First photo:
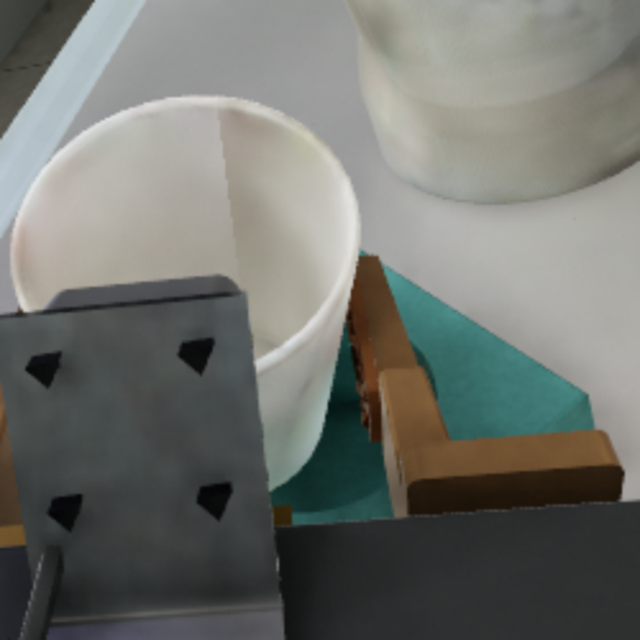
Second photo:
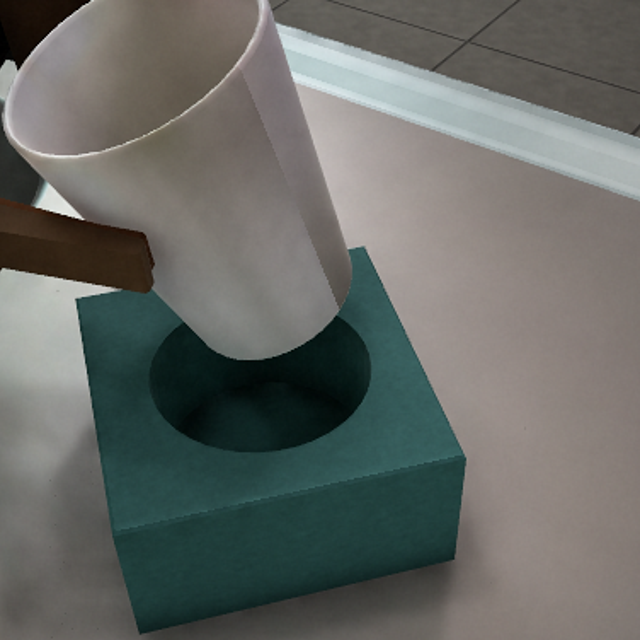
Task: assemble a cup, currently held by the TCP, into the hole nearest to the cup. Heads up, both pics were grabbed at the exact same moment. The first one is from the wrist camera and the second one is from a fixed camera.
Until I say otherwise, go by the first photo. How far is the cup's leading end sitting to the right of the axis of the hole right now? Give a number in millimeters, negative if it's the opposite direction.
-18

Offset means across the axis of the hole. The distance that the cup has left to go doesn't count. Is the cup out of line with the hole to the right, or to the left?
left

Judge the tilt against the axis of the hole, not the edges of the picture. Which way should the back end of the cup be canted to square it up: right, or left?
It should be canted left.

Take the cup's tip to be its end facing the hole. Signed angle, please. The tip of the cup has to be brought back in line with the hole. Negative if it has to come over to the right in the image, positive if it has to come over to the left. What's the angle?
-7°

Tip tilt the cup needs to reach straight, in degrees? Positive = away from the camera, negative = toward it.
-20°
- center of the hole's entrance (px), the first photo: [317, 408]
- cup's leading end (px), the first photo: [230, 409]
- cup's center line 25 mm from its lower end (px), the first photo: [217, 360]
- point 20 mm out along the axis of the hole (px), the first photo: [291, 353]
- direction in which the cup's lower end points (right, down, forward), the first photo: [0.14, 0.57, 0.81]
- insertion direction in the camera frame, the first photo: [0.36, 0.74, 0.57]
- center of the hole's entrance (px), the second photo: [260, 369]
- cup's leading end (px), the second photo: [273, 293]
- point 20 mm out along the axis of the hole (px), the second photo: [254, 309]
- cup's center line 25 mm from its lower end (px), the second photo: [233, 227]
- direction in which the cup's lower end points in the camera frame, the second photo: [0.35, 0.56, 0.75]
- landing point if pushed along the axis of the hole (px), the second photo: [275, 321]
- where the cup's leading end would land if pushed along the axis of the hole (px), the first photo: [243, 433]

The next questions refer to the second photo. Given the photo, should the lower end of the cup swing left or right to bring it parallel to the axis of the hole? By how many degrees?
20 deg left

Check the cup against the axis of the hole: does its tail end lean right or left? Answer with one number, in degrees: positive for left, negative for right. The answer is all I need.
20

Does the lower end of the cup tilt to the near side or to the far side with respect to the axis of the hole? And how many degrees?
5 deg to the far side

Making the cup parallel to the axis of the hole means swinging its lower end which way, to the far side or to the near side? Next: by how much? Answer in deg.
5 deg to the near side

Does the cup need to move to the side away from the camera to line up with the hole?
No

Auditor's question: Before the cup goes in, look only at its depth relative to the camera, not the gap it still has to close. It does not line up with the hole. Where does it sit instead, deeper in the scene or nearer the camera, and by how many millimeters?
Deeper in the scene, 18 mm
